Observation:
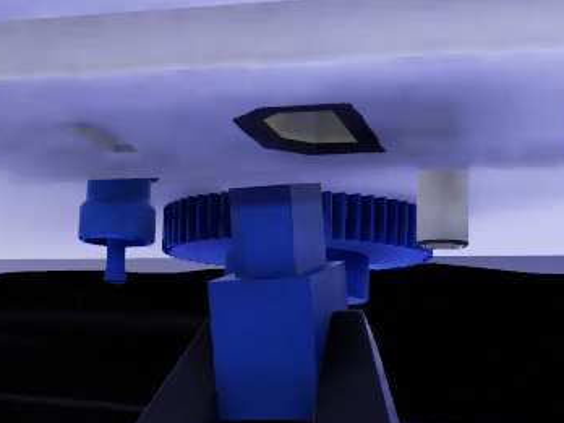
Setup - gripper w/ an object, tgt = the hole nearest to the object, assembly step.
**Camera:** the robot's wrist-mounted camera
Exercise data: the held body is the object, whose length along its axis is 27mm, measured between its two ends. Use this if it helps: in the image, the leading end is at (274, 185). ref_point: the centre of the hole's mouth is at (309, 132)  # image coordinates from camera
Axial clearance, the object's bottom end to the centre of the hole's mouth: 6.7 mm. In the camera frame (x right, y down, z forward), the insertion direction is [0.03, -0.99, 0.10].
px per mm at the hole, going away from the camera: 2.0
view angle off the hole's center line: 76°
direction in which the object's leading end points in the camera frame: [-0.07, -0.99, -0.09]
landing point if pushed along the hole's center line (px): (276, 131)
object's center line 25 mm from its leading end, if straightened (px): (269, 391)
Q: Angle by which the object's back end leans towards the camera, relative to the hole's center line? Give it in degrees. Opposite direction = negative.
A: -11
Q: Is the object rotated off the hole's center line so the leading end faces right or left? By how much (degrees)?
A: left, 6°
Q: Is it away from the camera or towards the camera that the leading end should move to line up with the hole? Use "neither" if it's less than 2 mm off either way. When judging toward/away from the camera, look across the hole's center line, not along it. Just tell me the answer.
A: neither
